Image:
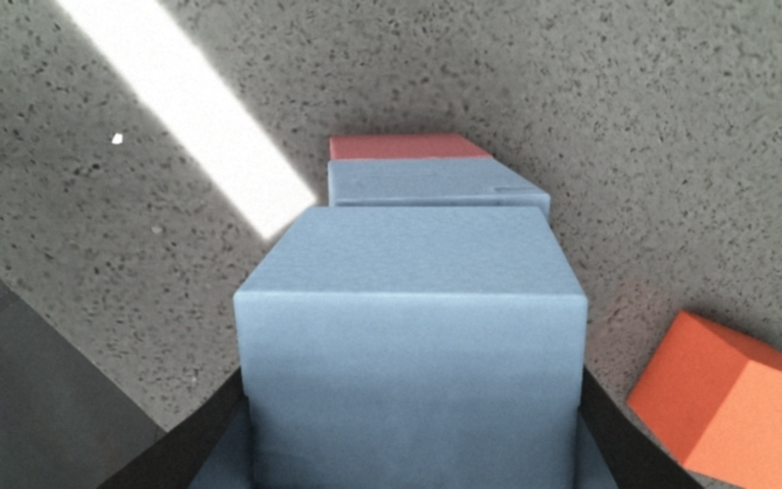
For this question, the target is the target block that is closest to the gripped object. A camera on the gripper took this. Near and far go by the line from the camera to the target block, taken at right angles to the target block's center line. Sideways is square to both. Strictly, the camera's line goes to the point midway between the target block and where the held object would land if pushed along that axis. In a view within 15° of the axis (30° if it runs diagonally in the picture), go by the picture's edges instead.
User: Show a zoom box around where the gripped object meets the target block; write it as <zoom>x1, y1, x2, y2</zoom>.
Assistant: <zoom>180, 39, 630, 489</zoom>
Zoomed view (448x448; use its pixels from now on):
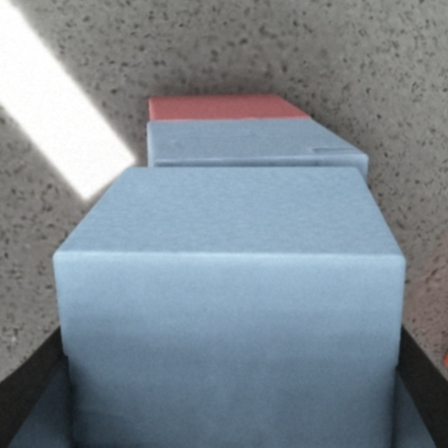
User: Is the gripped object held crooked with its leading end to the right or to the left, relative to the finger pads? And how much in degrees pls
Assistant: 1° right
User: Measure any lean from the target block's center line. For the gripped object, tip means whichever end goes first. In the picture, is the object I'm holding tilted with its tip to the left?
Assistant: No
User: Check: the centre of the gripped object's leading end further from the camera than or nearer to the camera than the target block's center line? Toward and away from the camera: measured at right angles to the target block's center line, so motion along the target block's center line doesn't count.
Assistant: nearer
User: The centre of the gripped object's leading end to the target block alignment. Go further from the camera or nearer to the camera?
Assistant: further
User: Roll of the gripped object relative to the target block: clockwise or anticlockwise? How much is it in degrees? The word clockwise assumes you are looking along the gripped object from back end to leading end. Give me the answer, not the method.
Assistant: 2° anticlockwise
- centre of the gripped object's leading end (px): (240, 274)
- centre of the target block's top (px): (261, 257)
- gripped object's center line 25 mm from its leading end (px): (235, 324)
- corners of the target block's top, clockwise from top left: (152, 159), (371, 154), (355, 343), (156, 355)
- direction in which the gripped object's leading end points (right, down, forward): [0.09, -0.31, 0.95]
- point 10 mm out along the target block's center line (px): (268, 273)
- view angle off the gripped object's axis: 25°
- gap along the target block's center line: 10.5 mm
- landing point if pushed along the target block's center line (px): (234, 258)
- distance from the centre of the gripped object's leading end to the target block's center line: 7.3 mm
